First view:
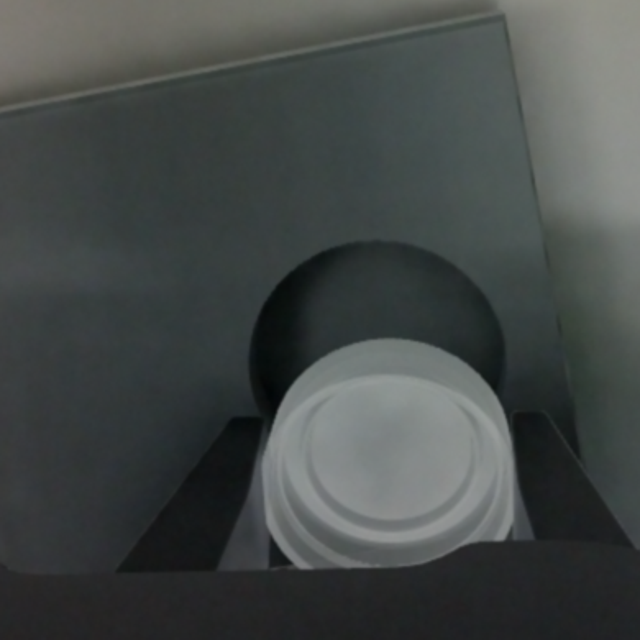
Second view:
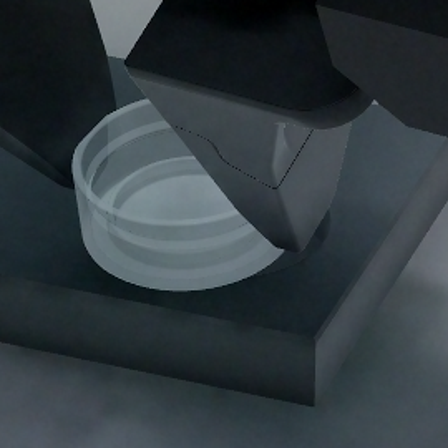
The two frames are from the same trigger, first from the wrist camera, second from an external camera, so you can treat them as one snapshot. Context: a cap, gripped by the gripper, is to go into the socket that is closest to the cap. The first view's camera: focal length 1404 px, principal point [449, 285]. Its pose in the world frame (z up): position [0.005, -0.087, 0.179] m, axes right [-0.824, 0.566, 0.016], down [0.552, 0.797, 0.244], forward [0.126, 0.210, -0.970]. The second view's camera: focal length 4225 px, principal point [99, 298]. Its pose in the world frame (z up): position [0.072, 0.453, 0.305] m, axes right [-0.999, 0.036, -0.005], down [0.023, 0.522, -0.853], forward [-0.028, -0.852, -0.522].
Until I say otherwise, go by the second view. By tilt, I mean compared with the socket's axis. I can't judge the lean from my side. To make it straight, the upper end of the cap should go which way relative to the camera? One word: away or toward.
away
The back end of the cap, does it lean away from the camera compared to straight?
No
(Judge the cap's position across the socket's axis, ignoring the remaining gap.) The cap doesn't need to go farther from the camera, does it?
Yes, it does.
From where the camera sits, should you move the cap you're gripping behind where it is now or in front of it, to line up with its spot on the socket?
Behind
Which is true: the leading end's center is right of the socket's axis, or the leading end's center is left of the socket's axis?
left
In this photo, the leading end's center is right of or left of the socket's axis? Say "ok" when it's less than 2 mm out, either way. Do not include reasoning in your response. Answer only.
left
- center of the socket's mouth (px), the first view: [377, 366]
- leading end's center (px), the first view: [391, 444]
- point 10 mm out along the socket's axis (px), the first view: [375, 391]
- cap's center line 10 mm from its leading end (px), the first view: [388, 484]
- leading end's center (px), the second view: [190, 227]
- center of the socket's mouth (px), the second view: [213, 218]
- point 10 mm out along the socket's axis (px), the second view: [214, 155]
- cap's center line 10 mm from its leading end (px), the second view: [184, 167]
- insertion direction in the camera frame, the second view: [0.01, 0.85, 0.52]
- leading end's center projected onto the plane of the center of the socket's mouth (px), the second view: [190, 250]
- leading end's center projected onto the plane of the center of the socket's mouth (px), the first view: [392, 434]
